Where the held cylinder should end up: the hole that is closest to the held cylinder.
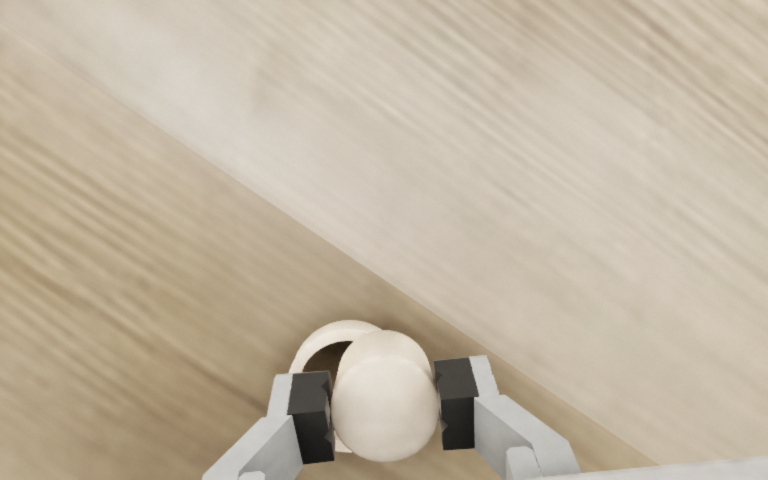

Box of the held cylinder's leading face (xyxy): [338, 329, 430, 419]
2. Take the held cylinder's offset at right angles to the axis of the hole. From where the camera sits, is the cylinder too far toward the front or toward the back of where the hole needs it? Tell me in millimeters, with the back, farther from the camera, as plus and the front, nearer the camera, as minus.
-7.2 mm
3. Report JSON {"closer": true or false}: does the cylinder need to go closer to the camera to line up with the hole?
{"closer": false}
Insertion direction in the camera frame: [-0.01, -0.08, 1.00]
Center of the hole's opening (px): (347, 391)
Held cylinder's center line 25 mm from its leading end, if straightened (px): (385, 404)
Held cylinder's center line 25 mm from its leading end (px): (385, 404)
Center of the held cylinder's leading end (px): (384, 374)
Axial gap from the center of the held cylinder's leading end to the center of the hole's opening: 3.0 mm
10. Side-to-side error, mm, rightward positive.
11.3 mm
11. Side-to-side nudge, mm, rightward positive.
-11.3 mm
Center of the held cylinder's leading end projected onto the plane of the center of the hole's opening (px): (384, 371)
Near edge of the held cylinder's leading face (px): (387, 329)
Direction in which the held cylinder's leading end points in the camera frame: [-0.01, -0.08, 1.00]
